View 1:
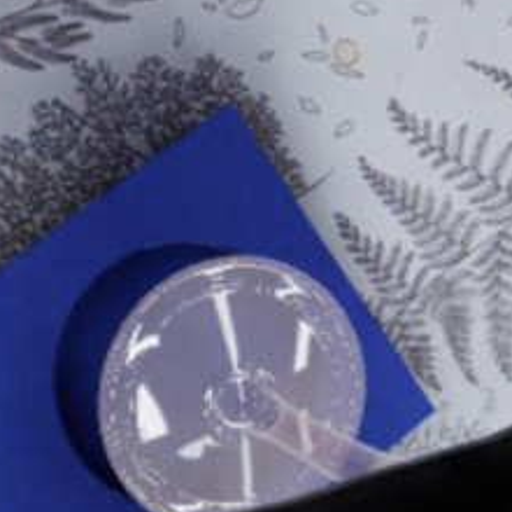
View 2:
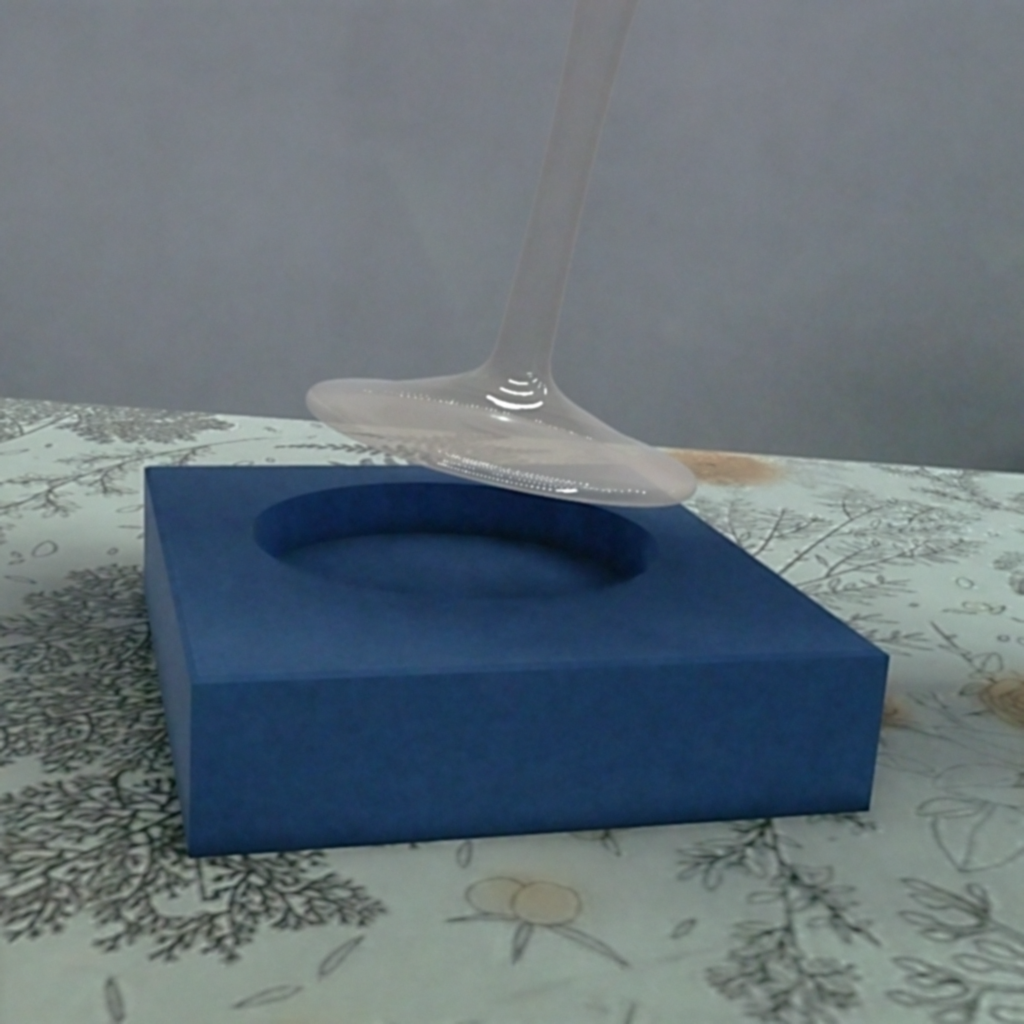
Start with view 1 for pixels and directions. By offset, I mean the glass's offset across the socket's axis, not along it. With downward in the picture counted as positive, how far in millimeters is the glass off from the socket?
+4.3 mm
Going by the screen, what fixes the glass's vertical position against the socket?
Bring it higher
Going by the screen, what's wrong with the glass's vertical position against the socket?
It's low
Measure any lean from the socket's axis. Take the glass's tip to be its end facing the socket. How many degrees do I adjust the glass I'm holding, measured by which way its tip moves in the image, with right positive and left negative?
5°
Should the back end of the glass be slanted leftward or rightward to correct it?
It should be slanted leftward.
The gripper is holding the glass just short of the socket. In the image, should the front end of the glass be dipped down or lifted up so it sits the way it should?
down
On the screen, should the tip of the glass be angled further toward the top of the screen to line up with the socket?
No
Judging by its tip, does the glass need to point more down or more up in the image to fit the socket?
down
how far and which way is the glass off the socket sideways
7.6 mm right
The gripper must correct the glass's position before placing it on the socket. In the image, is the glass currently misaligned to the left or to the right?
To the right
